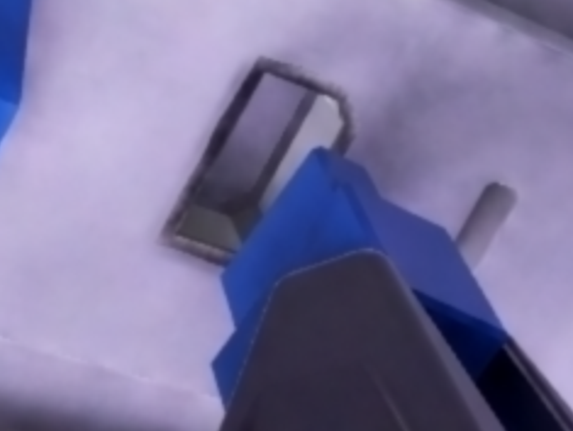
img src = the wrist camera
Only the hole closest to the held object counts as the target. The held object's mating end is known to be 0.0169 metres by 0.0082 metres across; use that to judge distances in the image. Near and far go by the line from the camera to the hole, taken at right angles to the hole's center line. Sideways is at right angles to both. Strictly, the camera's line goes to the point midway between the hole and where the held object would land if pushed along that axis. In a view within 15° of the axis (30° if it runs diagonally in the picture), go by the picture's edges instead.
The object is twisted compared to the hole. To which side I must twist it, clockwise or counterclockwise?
Counterclockwise

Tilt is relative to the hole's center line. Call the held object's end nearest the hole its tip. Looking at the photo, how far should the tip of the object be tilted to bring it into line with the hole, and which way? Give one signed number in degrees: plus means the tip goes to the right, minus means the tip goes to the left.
-4°

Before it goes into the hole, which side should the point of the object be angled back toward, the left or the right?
It should be angled back toward the left.

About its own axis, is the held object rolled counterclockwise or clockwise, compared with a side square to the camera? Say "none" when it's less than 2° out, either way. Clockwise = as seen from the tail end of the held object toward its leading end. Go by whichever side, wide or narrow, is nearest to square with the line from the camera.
Counterclockwise

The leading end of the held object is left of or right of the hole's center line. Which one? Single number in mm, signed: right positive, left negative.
0
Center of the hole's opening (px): (266, 170)
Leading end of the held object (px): (299, 228)
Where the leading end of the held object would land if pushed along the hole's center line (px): (267, 170)
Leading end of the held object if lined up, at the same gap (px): (297, 228)
